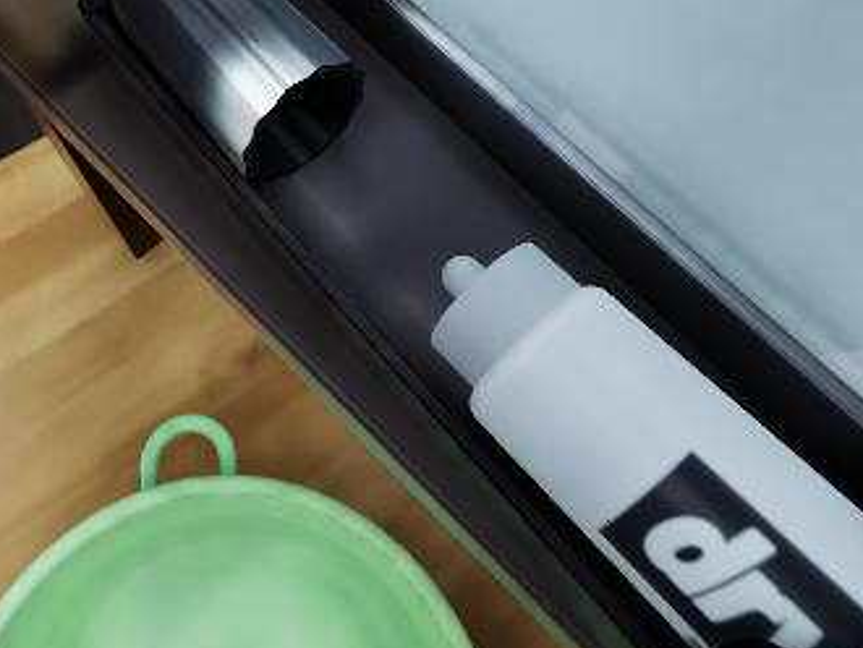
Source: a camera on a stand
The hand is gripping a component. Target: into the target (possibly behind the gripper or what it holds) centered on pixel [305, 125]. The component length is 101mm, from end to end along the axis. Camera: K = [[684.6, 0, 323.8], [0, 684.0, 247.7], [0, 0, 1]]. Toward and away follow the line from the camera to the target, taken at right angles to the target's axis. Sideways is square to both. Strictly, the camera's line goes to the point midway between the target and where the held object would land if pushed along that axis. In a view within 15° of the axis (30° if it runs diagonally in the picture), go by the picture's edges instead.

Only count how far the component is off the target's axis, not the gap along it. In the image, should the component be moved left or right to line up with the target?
Left
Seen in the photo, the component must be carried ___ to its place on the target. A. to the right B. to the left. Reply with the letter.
B
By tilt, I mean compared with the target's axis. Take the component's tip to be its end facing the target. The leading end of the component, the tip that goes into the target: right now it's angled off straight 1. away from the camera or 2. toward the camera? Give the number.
1
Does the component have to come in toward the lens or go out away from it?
out
